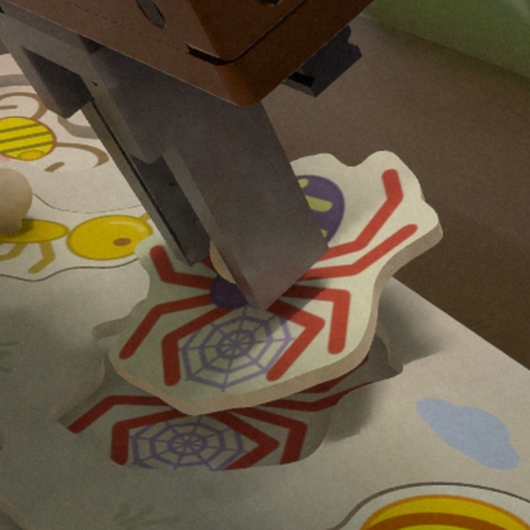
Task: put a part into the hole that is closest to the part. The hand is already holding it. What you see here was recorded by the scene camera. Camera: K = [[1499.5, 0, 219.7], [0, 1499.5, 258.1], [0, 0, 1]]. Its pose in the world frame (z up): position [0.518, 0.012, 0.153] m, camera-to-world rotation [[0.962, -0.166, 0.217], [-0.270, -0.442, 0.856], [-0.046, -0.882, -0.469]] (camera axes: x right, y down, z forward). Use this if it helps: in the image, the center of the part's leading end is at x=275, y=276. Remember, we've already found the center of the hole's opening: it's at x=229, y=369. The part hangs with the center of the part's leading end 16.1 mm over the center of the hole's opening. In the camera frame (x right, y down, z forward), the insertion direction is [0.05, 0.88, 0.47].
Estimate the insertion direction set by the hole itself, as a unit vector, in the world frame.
[0.00, 0.00, -1.00]
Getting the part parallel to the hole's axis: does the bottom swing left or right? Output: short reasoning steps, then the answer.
Bottom at x=275, y=276
10 mm back along its center line: x=257, y=236
If it were straight, that would be at x=273, y=227
The difference has a component of 16.7 px left
At about 5.69 px/mm, that's 16.7 / 5.69 = 2.9 mm
Its rear end leans asin(2.9 / 10) = 17° that way, so its bottom points right
Answer: Left
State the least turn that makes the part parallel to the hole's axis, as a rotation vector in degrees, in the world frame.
[-7, 20, 0]
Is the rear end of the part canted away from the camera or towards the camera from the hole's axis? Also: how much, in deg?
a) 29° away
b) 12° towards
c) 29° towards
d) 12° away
b
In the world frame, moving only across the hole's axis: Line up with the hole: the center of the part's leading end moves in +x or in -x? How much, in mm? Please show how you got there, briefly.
Move right ≈ -9.0 mm, along [0.96, -0.27, 0.00]
Move away from the camera ≈ -5.0 mm, along [0.27, 0.96, 0.00]
x: -9.0 × 0.96 + -5.0 × 0.27 = -10.0 mm
Answer: 10.0 mm -x
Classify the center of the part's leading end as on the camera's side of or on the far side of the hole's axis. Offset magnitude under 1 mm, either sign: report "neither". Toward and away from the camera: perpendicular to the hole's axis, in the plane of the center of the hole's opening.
Far side
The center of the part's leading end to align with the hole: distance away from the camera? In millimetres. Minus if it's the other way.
-5.0
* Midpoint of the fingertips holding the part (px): x=249, y=250
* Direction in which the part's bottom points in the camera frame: [0.34, 0.72, 0.61]
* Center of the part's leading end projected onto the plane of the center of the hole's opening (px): x=277, y=353
